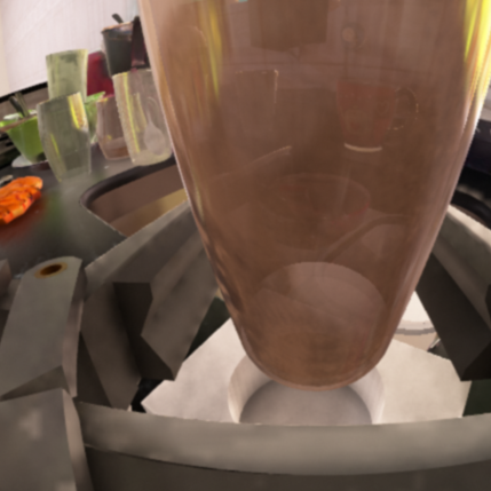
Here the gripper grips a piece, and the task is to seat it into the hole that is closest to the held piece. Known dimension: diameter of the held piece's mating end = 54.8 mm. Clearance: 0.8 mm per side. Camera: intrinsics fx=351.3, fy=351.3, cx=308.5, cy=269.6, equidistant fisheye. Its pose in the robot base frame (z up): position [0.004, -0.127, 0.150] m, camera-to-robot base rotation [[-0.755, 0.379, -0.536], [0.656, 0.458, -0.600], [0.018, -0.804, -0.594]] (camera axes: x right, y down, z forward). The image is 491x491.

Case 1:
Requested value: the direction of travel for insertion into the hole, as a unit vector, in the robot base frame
[0.00, 0.00, -1.00]
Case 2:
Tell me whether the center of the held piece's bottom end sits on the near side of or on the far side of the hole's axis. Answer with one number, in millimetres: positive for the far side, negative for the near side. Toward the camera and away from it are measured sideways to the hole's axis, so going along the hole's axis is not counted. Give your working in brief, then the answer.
Bottom at (315, 325), hole at (306, 389)
Gap along the axis ≈ 20.0 mm
Pushed straight in, it lands at (313, 361)
Its miss has a component of 27.6 px to the far side
Scale that way ≈ 2.15 px/mm
Offset = 27.6 / 2.15 = 12.8 mm
So: 12.8
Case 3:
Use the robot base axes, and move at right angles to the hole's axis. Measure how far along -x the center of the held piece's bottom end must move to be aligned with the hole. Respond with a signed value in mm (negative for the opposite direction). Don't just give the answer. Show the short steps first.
Move right ≈ -2.3 mm, along [-0.73, 0.68, 0.00]
Move to the far side ≈ -12.9 mm, along [-0.68, -0.73, 0.00]
x: -2.3 × -0.73 + -12.9 × -0.68 = 10.5 mm
So: -10.5
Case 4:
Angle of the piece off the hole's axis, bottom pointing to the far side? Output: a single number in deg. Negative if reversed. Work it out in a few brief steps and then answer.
If it were straight, the piece would be seen about 45° from end-on
It's seen about 35° from end-on
Its upper end leans 45 - 35 = 10° to the near side, so its bottom points to the far side
So: 10
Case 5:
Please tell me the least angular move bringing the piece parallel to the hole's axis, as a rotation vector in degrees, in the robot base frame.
[6, -7, 0]
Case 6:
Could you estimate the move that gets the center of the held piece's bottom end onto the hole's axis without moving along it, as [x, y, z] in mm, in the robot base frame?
[10.4, 7.9, 0.0]
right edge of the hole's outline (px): (384, 389)
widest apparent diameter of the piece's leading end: 147 px
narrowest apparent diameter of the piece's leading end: 120 px
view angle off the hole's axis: 34 degrees
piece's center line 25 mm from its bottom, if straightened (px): (317, 265)
